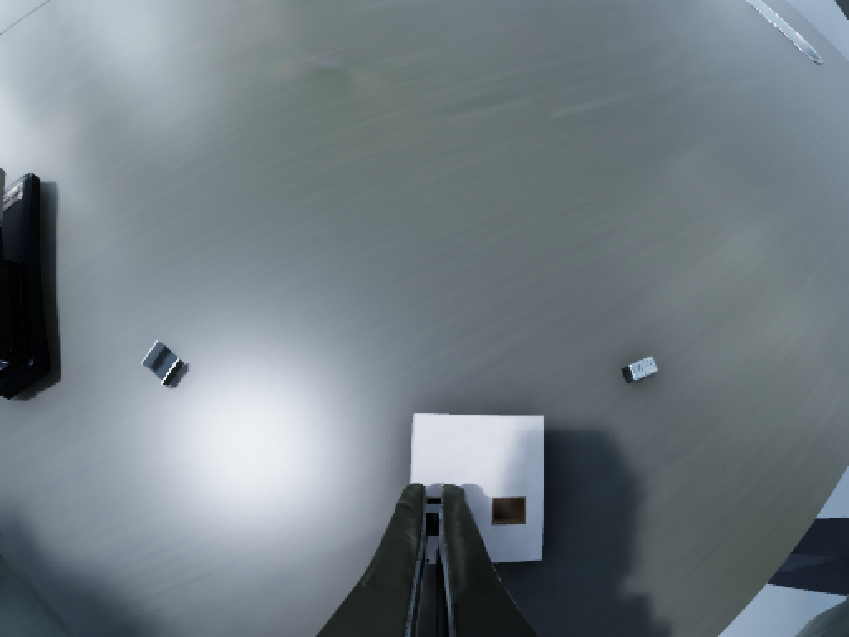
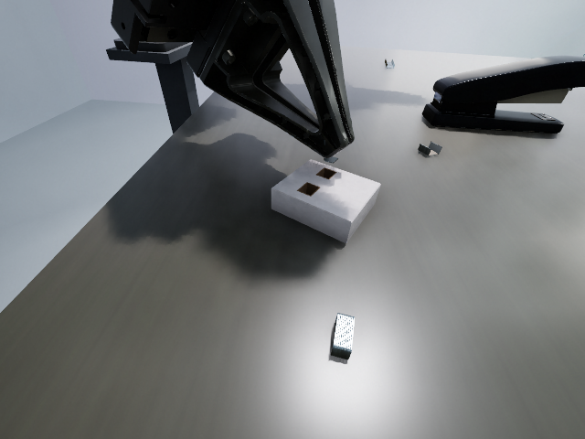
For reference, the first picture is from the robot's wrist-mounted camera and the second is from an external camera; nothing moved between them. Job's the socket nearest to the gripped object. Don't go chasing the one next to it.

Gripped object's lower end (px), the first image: (432, 513)
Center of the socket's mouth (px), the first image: (442, 511)
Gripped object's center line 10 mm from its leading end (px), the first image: (432, 521)
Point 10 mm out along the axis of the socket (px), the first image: (446, 515)
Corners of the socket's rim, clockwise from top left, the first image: (427, 498), (458, 499), (457, 523), (426, 523)
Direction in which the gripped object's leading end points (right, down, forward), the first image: [0.02, 0.25, 0.97]
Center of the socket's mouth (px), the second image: (326, 173)
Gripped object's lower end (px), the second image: (331, 160)
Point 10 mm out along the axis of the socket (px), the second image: (329, 156)
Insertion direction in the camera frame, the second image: [-0.05, 0.76, 0.65]
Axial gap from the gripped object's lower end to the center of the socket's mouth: 6.5 mm
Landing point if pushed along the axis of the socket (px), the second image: (329, 170)
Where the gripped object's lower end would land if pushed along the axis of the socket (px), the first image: (430, 510)
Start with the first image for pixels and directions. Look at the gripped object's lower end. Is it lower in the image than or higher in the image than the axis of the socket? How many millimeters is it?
0.2 mm higher
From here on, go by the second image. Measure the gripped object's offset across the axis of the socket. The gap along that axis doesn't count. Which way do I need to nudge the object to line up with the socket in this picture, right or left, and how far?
Left, 1.3 mm
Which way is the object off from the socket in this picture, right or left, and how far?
Right, 1.3 mm
